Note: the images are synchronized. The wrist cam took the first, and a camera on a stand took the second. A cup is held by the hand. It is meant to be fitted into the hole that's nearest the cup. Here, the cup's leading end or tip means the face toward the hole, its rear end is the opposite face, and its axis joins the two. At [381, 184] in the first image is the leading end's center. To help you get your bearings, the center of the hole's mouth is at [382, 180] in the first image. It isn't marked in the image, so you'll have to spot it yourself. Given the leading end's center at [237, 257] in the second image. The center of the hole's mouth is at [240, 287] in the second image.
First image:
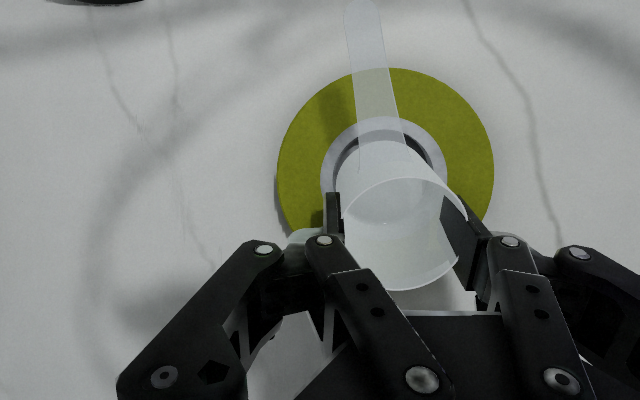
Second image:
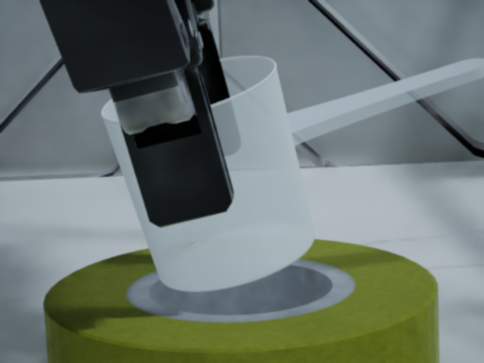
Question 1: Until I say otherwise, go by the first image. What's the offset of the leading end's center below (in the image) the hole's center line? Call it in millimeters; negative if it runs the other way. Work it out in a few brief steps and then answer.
Leading end at [381, 184], hole at [382, 180]
Gap along the axis ≈ 7.9 mm
Pushed straight in, it lands at [380, 181]
Its miss has a component of 0.9 px down in the image
Scale that way ≈ 2.03 px/mm
Offset = 0.9 / 2.03 = 0.4 mm
=> 0.4

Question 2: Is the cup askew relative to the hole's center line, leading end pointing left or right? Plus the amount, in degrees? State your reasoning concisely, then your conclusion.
Leading end at [381, 184]
30 mm back along its center line: [393, 213]
If it were straight, that would be at [387, 198]
The difference has a component of 7.0 px right
At about 2.55 px/mm, that's 7.0 / 2.55 = 2.7 mm
Its rear end leans asin(2.7 / 30) = 5° that way, so its leading end points left
=> Left, 5°

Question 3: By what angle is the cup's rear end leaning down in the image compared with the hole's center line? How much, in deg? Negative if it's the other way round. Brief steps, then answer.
Leading end at [381, 184]
30 mm back along its center line: [393, 213]
If it were straight, that would be at [387, 198]
The difference has a component of 16.2 px down in the image
At about 2.46 px/mm, that's 16.2 / 2.46 = 6.6 mm
Its rear end leans asin(6.6 / 30) = 13° that way, so its leading end points up in the image
=> 13
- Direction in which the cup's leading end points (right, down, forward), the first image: [-0.01, -0.43, 0.90]
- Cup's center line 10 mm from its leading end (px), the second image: [227, 223]
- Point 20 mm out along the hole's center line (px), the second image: [237, 214]
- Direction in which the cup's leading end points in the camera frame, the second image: [0.26, 0.92, 0.30]
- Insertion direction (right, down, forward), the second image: [0.04, 0.97, 0.23]
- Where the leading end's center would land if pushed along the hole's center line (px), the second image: [239, 286]
